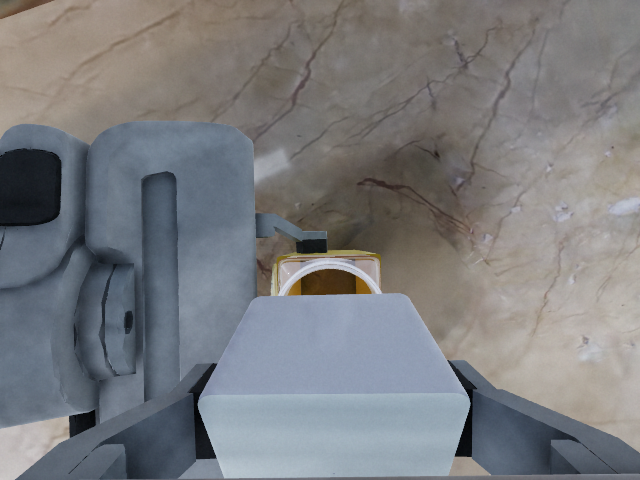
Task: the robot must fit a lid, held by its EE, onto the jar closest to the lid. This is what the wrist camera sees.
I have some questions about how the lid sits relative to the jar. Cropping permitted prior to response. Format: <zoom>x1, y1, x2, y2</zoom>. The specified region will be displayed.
<zoom>200, 180, 500, 480</zoom>
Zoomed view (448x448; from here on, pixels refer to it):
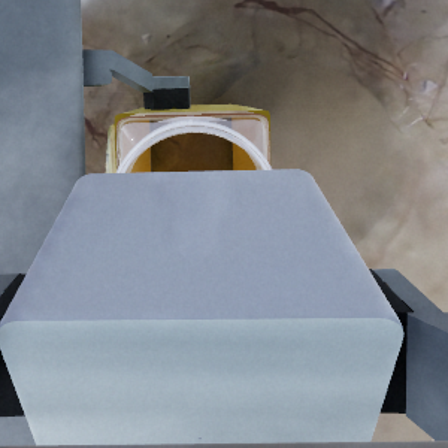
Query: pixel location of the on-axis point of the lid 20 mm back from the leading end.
(197, 343)
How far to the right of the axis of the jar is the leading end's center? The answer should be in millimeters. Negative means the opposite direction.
-0.5
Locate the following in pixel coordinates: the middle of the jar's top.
(195, 213)
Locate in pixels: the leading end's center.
(195, 258)
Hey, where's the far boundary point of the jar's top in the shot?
(200, 301)
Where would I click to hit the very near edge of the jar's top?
(190, 126)
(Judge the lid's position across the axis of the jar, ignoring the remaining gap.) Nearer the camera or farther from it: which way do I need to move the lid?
Nearer the camera.
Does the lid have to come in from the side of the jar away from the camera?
Yes
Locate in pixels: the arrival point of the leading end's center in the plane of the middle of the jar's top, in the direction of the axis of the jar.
(194, 235)
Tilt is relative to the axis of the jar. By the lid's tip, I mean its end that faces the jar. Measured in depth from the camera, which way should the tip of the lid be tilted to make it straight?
Away from the camera
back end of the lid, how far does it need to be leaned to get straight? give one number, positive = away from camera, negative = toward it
-26°
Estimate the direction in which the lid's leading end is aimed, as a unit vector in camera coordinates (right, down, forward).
[0.02, -0.42, 0.91]
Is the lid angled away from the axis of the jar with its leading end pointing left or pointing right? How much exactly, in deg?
right, 1°
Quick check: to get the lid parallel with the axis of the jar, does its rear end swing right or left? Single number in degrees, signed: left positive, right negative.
-1
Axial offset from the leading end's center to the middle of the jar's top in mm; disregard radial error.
15.1 mm
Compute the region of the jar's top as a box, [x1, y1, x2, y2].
[109, 126, 281, 300]
